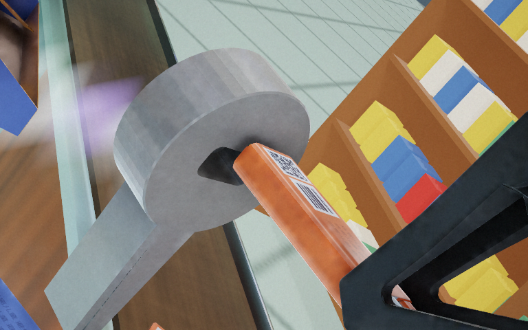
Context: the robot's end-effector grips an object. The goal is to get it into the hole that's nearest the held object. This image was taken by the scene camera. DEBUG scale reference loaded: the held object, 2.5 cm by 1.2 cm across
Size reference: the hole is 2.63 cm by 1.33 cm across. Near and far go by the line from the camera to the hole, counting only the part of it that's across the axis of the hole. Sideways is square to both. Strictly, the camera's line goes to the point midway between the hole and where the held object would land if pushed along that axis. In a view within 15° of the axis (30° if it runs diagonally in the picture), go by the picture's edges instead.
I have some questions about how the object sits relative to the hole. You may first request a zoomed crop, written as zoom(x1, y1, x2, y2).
zoom(140, 80, 370, 310)
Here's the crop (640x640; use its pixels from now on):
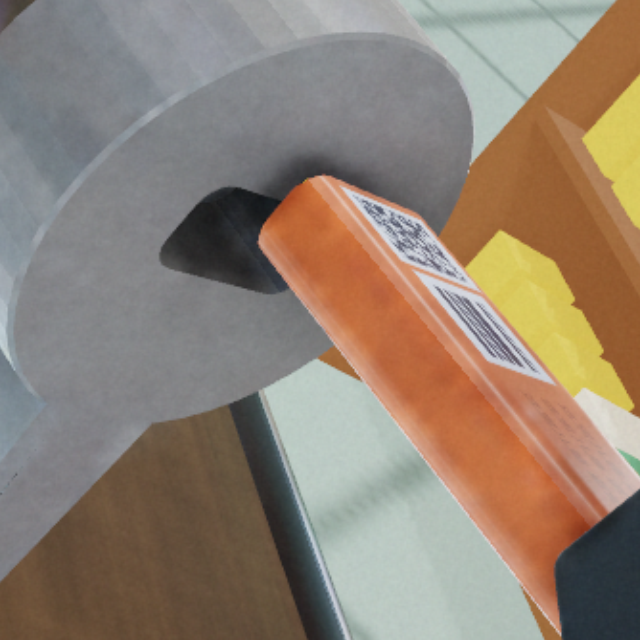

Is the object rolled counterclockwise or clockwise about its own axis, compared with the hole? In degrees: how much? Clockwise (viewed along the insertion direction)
2.5° clockwise

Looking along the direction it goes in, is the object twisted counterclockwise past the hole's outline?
No.

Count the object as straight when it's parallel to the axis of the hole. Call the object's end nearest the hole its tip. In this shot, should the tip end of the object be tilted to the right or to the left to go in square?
It should be tilted to the right.

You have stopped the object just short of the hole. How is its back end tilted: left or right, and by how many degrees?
Right, 1.7°

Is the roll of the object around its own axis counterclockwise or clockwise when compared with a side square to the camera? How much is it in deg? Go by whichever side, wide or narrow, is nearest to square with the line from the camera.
17.6° counterclockwise

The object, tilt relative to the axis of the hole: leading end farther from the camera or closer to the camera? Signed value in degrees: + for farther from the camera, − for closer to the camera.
2.3

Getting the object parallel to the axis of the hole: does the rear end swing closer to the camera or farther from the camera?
farther

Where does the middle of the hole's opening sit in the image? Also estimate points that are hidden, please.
[252, 242]

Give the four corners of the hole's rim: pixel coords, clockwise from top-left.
[216, 180], [351, 223], [284, 299], [146, 262]

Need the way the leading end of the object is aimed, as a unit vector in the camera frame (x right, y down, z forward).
[-0.52, -0.64, 0.57]

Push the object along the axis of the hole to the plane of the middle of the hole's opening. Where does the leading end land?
[316, 198]

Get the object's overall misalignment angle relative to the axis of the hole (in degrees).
2.8
